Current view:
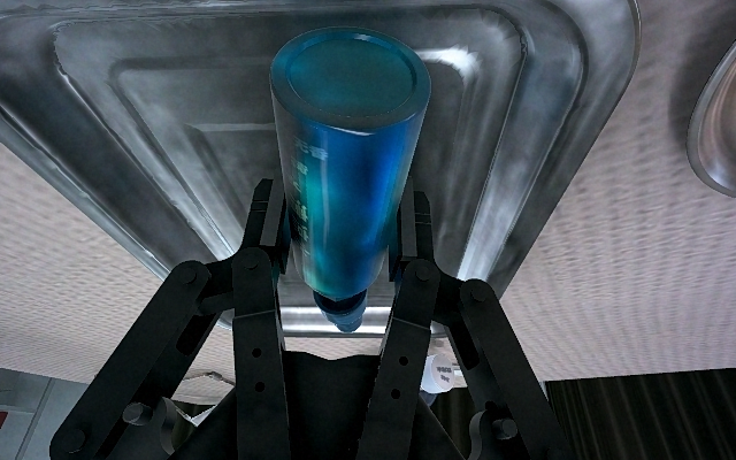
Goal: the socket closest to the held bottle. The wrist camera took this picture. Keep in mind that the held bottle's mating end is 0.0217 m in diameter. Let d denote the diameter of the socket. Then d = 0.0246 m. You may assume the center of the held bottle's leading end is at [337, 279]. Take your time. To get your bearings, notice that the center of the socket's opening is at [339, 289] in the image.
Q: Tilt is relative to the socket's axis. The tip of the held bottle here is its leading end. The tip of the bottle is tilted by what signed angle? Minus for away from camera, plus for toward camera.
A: -3°
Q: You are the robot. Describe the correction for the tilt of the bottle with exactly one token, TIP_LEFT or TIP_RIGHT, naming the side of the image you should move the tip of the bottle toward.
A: TIP_RIGHT
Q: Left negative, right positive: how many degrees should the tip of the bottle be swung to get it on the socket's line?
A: 8°
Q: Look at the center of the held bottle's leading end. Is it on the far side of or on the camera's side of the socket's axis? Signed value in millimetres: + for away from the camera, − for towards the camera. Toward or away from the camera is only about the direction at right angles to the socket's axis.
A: -0.3
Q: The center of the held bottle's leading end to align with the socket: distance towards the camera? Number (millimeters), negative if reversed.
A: -0.3
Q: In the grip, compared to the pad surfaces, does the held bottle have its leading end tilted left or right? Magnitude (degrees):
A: 0°
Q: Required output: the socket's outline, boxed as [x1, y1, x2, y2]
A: [316, 268, 362, 311]
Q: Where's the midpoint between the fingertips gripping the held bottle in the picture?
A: [343, 195]
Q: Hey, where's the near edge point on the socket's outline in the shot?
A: [345, 310]
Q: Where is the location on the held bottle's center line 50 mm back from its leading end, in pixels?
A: [341, 227]
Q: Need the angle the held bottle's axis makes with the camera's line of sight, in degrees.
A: 24°
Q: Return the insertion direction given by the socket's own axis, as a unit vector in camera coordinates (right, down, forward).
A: [0.06, 0.53, 0.84]
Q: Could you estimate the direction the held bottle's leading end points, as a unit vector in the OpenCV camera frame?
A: [-0.09, 0.52, 0.85]
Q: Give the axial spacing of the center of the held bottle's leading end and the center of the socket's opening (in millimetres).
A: 12.0 mm
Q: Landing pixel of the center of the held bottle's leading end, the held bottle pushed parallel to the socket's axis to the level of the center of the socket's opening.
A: [340, 289]
